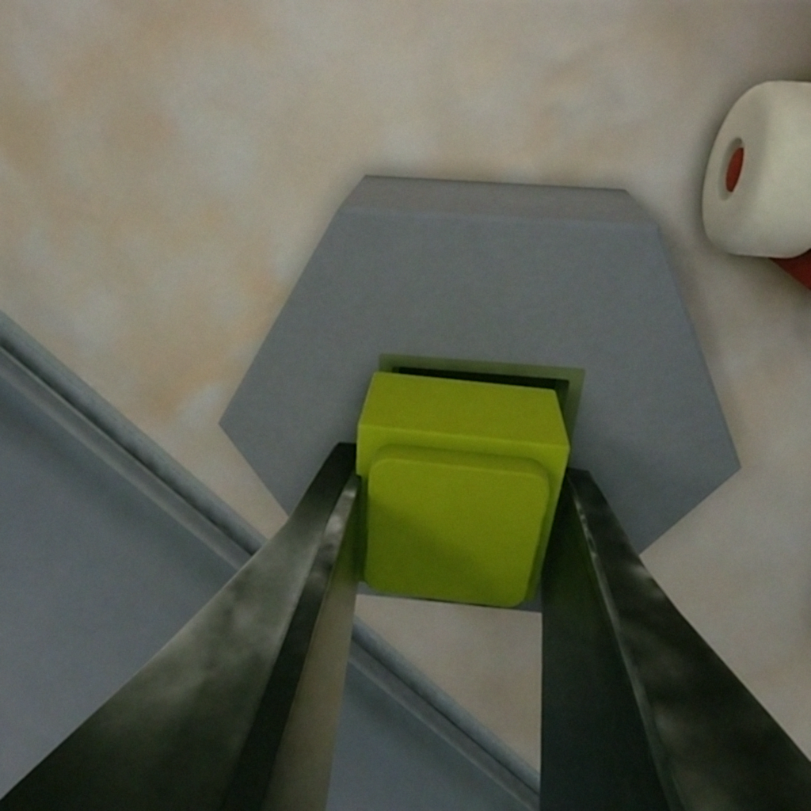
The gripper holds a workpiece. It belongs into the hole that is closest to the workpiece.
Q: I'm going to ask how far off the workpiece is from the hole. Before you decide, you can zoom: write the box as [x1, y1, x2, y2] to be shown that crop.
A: [280, 240, 650, 610]
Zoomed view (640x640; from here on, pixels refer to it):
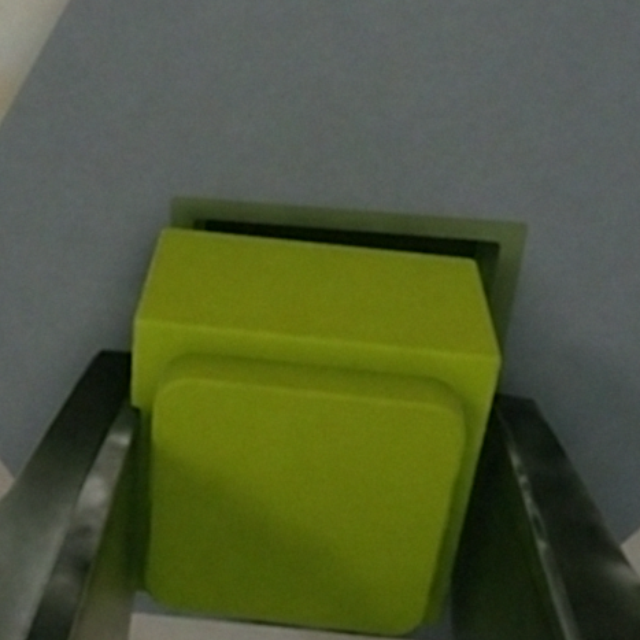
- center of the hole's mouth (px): [332, 357]

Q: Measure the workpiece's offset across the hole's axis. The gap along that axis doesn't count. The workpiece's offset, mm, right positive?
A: -3.3 mm

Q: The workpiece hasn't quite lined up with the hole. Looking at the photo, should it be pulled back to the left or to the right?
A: It should be pulled back to the right.

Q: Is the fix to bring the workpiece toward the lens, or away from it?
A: Away from the lens, 1.6 mm.

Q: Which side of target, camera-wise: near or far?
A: Near.

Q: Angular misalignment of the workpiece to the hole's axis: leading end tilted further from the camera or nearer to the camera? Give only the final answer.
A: further

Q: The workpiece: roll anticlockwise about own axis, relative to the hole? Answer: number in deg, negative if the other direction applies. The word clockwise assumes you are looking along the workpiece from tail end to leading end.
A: -2

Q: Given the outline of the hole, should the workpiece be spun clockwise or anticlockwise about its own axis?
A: anticlockwise
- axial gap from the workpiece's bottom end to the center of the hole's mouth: 5.7 mm
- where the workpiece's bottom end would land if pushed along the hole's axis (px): [303, 344]
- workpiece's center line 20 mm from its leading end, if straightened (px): [294, 496]

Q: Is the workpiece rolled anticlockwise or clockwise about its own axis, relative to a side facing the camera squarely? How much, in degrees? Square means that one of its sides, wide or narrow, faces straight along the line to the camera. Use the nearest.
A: clockwise, 4 degrees
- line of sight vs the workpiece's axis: 33 degrees

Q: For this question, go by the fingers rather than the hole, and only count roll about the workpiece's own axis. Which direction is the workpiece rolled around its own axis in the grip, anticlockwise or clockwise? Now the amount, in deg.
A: clockwise, 1 degree
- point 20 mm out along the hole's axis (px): [330, 471]
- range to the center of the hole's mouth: 12.5 cm
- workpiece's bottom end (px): [301, 373]

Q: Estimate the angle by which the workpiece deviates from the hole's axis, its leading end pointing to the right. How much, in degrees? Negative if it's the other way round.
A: -1

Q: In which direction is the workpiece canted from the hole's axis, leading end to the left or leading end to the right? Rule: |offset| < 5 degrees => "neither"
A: neither
